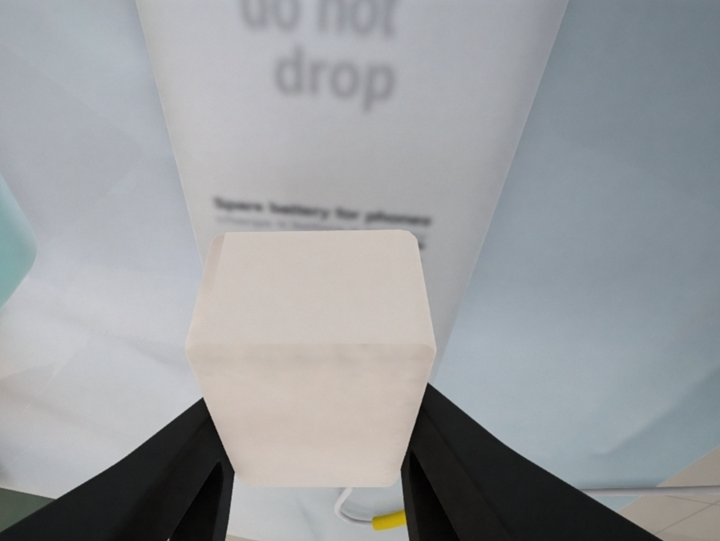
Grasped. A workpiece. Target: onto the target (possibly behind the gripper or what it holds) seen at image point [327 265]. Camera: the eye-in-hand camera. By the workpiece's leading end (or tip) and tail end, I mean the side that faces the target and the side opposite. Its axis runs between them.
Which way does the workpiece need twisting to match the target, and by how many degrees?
Clockwise, 2°
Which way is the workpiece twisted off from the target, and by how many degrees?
Counterclockwise, 2°
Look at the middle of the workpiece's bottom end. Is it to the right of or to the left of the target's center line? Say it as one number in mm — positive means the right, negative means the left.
0.3
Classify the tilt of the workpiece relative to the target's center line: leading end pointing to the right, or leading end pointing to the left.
Left
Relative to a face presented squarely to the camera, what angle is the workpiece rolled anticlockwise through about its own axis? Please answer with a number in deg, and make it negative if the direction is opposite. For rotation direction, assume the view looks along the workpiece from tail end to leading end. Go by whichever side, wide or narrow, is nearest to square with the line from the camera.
3
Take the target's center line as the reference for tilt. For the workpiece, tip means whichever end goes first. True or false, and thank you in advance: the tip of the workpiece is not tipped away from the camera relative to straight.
True
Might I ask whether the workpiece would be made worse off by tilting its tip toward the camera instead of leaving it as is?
Yes
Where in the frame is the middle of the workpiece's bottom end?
(314, 329)
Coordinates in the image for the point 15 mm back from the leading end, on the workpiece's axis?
(312, 396)
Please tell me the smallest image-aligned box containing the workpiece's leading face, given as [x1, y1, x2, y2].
[201, 224, 418, 394]
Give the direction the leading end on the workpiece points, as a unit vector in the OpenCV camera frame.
[0.03, -0.77, 0.63]
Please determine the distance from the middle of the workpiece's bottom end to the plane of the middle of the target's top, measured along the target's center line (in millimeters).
20.0
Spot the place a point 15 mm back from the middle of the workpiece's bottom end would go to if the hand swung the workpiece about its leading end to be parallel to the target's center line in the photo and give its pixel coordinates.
(300, 393)
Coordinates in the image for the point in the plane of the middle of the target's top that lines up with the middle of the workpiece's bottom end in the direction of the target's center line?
(329, 263)
